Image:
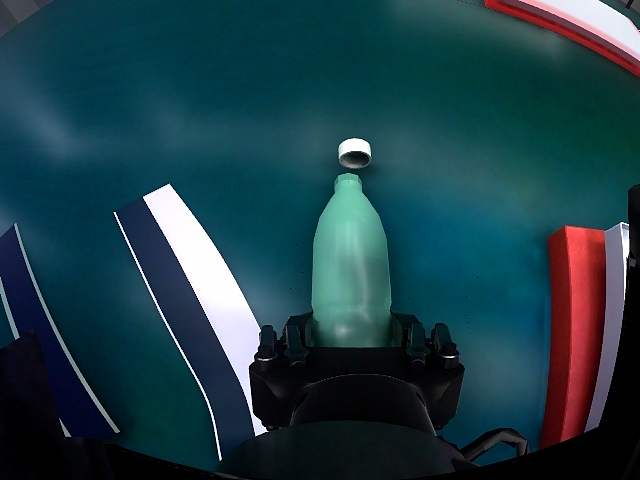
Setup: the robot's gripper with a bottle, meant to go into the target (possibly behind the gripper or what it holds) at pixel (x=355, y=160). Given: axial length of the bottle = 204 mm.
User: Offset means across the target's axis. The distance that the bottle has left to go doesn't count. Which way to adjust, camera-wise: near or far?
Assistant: Near.

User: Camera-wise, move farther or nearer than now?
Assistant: Nearer

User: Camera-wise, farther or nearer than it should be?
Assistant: Farther

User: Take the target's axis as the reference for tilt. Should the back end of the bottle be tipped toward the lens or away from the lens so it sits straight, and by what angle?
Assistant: Away from the lens, 9°

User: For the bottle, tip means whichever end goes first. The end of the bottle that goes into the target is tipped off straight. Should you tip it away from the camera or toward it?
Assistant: toward

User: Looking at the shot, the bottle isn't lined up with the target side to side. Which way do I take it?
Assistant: Right

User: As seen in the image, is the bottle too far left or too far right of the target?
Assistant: Too far left
